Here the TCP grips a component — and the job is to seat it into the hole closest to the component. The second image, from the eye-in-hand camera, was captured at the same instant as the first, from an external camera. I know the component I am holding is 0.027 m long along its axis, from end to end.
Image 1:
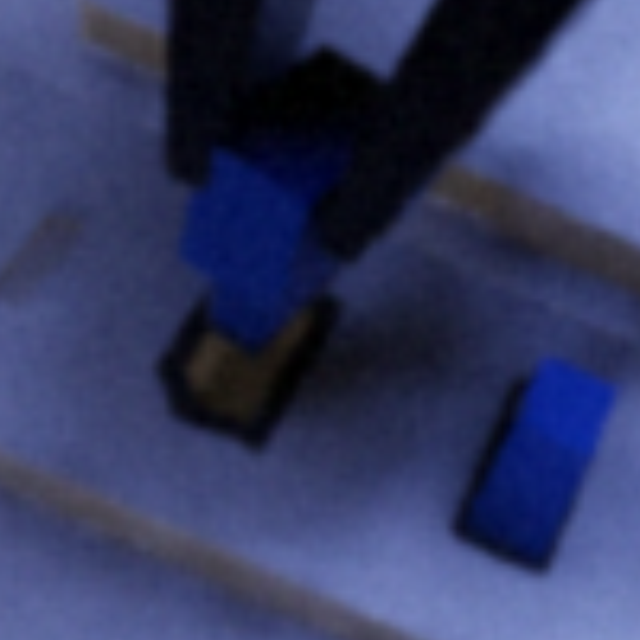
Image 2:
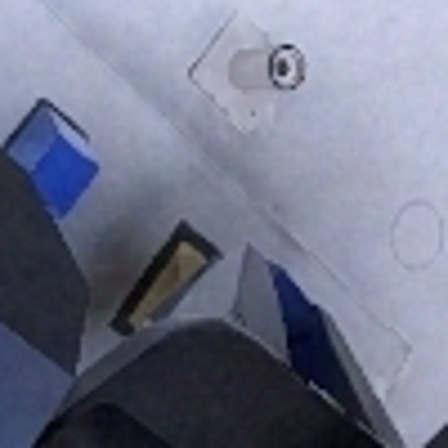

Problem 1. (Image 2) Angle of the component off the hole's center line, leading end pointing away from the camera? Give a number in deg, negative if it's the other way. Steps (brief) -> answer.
Leading end at (194, 301)
10 mm back along its center line: (215, 314)
If it were straight, that would be at (223, 309)
The difference has a component of 5.6 px nearer to the camera
At about 5.08 px/mm, that's 5.6 / 5.08 = 1.1 mm
Its rear end leans asin(1.1 / 10) = 6° that way, so its leading end points further from the camera
Final answer: +6
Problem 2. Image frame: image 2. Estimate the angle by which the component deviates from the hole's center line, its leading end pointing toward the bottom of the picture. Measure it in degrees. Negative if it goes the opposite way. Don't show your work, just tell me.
-7
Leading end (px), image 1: (267, 299)
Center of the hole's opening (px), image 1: (248, 348)
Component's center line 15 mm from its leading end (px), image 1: (294, 204)
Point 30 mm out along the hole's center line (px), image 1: (264, 185)
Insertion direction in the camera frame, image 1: [-0.23, 0.51, 0.83]
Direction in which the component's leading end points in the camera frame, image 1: [-0.33, 0.60, 0.73]
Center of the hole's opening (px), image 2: (173, 295)
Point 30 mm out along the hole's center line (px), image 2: (261, 319)
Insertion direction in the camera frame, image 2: [-0.51, -0.07, 0.86]
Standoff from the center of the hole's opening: 10.5 mm
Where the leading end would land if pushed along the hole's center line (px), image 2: (165, 293)
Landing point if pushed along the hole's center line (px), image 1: (262, 349)
